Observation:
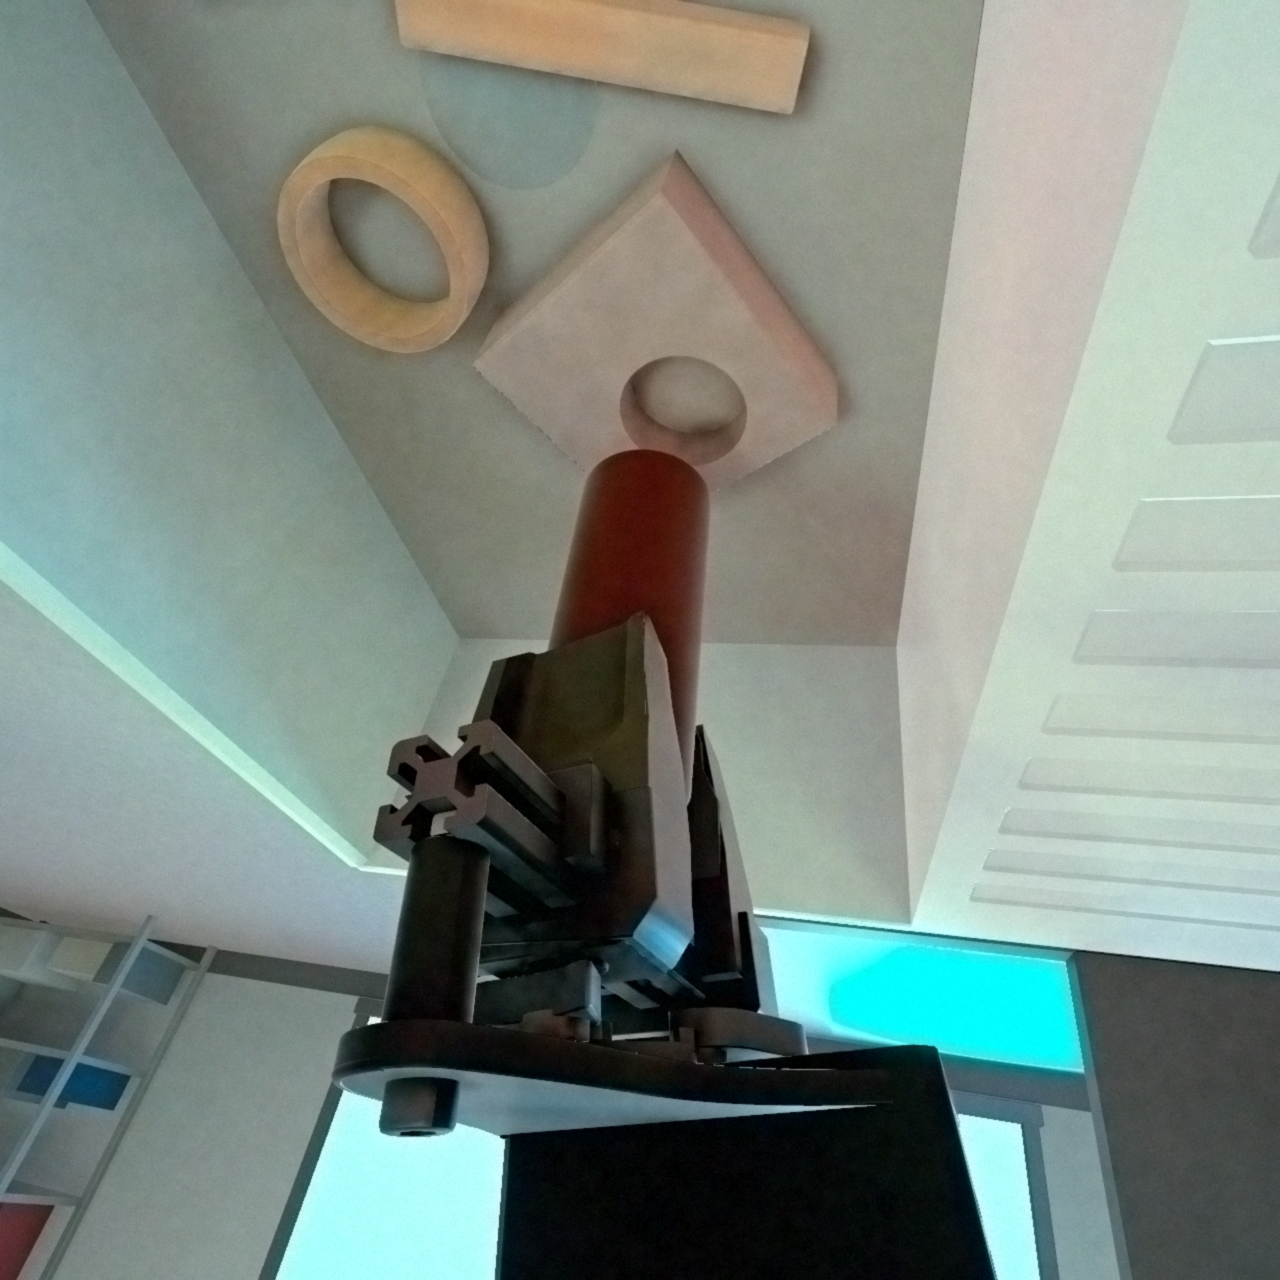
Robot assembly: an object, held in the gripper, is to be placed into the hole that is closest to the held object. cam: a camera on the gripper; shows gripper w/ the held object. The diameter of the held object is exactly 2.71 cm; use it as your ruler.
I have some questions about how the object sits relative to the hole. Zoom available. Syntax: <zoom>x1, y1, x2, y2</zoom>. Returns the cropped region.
<zoom>450, 270, 870, 690</zoom>
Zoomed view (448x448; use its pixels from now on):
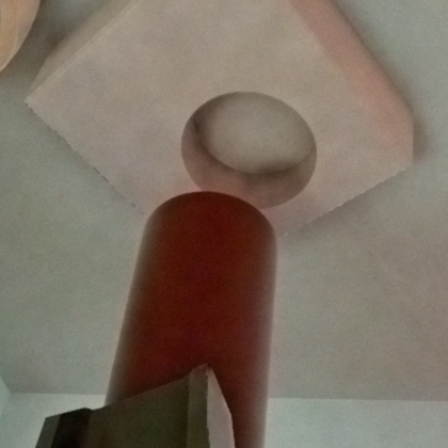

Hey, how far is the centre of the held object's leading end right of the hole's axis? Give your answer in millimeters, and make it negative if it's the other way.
-3.3

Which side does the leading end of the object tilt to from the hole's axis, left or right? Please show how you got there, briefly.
Leading end at (210, 244)
30 mm back along its center line: (193, 361)
If it were straight, that would be at (182, 357)
The difference has a component of 11.5 px right
At about 5.7 px/mm, that's 11.5 / 5.7 = 2.0 mm
Its tail end leans asin(2.0 / 30) = 4° that way, so its leading end points left
=> Left

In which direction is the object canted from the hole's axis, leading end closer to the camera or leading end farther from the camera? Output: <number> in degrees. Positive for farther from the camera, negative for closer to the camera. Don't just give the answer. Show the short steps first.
If it were straight, the object would be seen about 42° from end-on
It's seen about 43° from end-on
Its tail end leans 43 - 42 = 1° farther from the camera, so its leading end points closer to the camera
=> -1

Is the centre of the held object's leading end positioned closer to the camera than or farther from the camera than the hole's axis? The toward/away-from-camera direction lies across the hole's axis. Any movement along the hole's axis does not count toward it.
Farther
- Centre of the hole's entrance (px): (248, 154)
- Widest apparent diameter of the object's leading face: 137 px
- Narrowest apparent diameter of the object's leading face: 102 px
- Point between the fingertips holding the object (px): (188, 441)
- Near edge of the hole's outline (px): (263, 93)
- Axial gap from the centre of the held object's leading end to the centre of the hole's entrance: 22.1 mm
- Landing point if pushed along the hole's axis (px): (227, 176)
